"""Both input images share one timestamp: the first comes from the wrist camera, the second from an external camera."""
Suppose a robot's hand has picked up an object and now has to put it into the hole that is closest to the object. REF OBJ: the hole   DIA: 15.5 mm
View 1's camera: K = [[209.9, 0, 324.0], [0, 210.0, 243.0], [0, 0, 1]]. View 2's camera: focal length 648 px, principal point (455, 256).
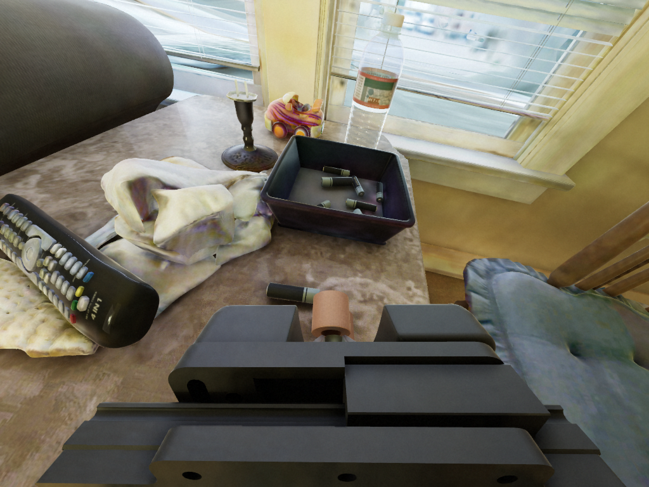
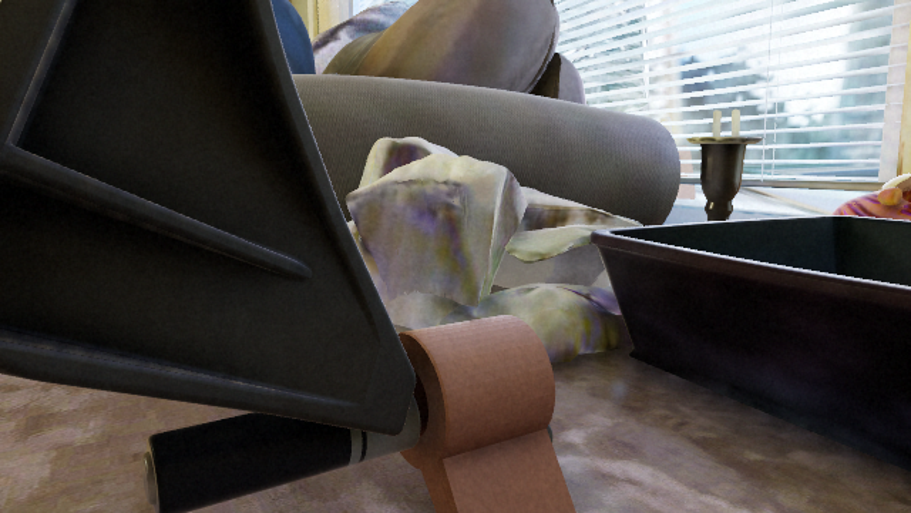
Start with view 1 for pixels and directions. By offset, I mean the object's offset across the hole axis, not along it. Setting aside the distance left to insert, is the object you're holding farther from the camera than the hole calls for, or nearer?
Farther
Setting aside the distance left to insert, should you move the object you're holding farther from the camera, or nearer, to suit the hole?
Nearer
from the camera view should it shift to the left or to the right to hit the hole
to the left
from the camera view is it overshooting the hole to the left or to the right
to the right
